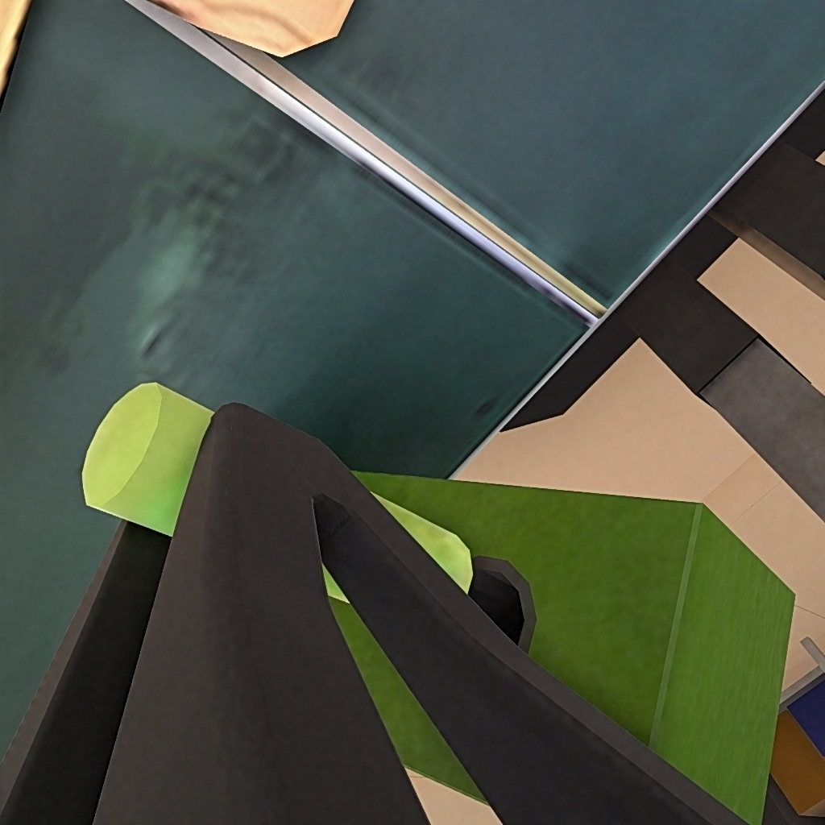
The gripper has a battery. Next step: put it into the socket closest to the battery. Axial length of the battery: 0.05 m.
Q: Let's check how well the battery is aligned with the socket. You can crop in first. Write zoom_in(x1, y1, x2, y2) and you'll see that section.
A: zoom_in(330, 510, 580, 760)
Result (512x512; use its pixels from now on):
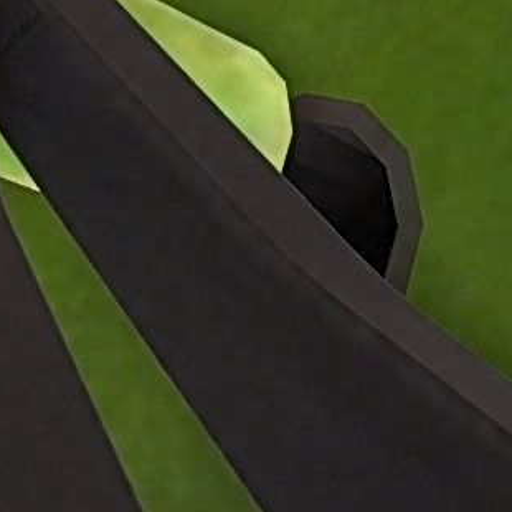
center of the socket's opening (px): (295, 233)
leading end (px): (221, 148)
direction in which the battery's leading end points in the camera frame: [0.67, 0.42, 0.60]
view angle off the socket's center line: 37°
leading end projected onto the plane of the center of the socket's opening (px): (311, 191)
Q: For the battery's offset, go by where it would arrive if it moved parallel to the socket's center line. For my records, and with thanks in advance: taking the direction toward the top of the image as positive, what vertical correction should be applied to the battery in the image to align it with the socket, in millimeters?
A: -3.2 mm
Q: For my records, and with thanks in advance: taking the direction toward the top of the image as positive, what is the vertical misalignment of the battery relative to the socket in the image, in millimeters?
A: +3.2 mm
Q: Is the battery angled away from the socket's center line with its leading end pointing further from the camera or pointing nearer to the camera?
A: nearer
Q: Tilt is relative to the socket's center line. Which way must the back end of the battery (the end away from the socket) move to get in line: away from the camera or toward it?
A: Toward it
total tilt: 5°
